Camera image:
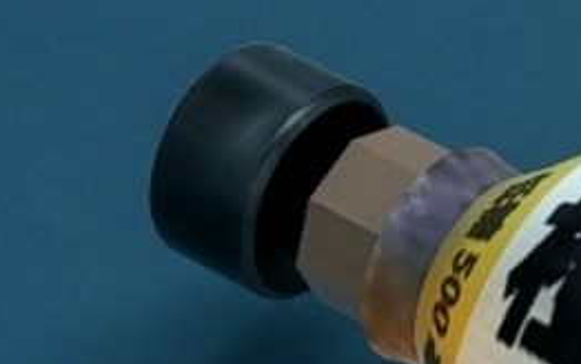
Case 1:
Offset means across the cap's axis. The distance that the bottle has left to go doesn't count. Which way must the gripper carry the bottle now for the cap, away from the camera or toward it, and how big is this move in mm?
Toward the camera, 2.1 mm.
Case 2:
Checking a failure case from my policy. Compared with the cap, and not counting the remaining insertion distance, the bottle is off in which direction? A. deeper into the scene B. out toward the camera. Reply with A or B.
A
